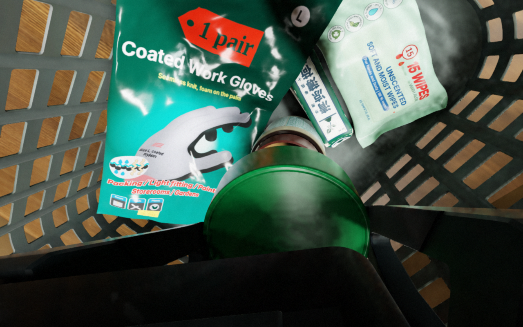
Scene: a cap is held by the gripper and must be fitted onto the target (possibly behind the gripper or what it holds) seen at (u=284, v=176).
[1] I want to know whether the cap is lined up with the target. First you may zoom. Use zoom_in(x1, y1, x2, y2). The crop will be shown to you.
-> zoom_in(110, 17, 420, 327)
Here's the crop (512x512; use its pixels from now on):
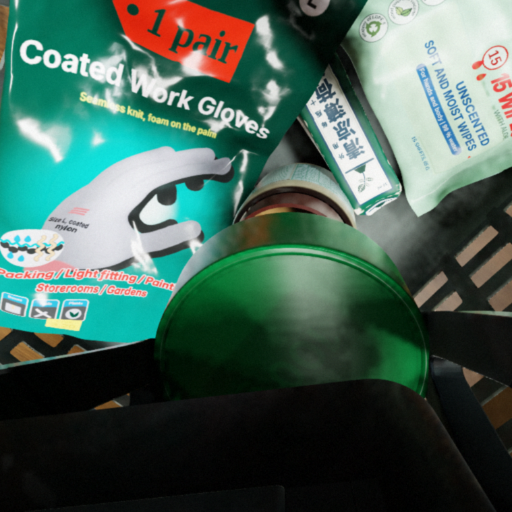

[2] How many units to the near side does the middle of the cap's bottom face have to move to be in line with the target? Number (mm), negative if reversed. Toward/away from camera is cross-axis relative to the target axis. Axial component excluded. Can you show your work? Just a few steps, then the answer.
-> Leading end at (288, 324), target at (287, 263)
Gap along the axis ≈ 76.6 mm
Pushed straight on, it lands at (304, 231)
Its miss has a component of 35.1 px to the near side
Scale that way ≈ 2.0 px/mm
Offset = 35.1 / 2.0 = 17.6 mm
Answer: -17.6

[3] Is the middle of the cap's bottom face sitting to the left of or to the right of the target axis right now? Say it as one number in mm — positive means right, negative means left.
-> 4.6
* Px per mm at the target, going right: 2.1
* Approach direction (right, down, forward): [0.18, -0.37, 0.91]
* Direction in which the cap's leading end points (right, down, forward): [0.07, -0.38, 0.92]
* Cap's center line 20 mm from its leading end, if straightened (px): (279, 370)
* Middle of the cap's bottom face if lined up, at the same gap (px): (262, 369)
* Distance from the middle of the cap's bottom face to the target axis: 18.1 mm
